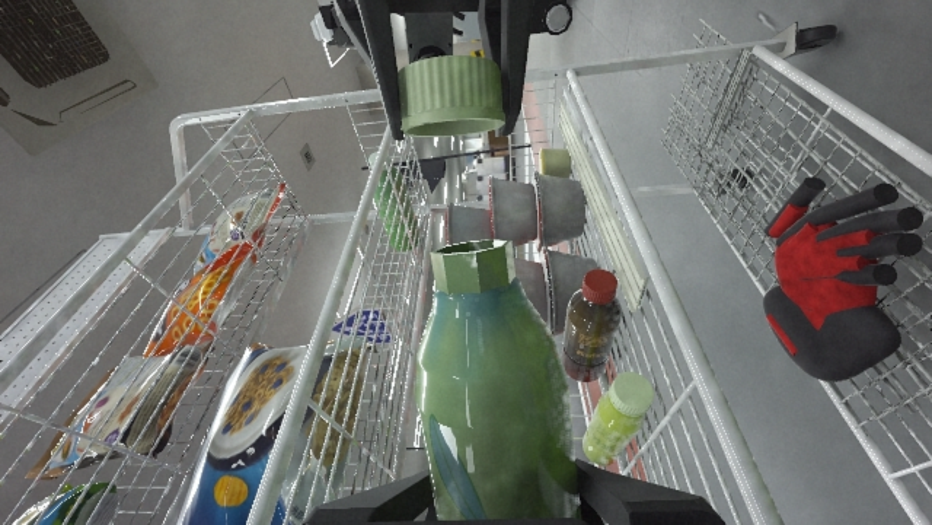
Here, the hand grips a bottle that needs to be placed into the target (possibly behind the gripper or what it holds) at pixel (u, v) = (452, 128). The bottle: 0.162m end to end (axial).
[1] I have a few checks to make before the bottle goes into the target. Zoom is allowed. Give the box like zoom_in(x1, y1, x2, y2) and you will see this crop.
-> zoom_in(330, 40, 770, 480)
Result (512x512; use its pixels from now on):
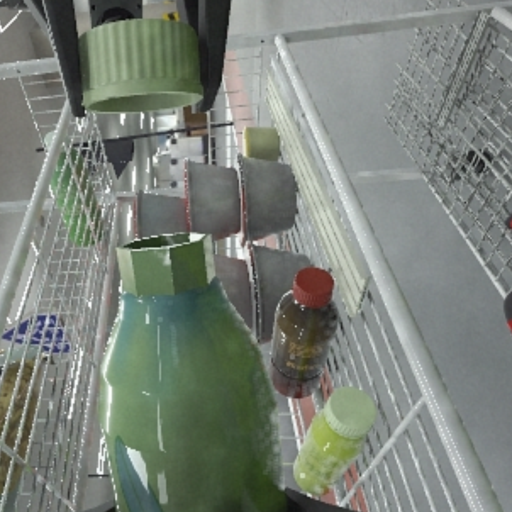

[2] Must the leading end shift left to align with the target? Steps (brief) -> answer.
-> Leading end at [163, 240], target at [141, 103]
Gap along the axis ≈ 36.9 mm
Pushed straight in, it lands at [151, 102]
Its miss has a component of 9.3 px right
Scale that way ≈ 3.8 px/mm
Offset = 9.3 / 3.8 = 2.4 mm
So: Yes

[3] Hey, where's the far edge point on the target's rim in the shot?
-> [143, 111]

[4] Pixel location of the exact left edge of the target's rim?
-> [88, 108]

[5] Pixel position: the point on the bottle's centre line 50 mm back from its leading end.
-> [186, 402]

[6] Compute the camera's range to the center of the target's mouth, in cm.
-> 11.9 cm

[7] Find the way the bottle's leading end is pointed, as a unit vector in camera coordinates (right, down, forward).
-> [-0.14, -0.97, -0.18]

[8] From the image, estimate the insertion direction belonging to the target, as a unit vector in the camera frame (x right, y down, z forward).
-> [-0.09, -0.98, -0.20]

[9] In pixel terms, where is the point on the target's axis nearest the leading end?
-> [154, 241]
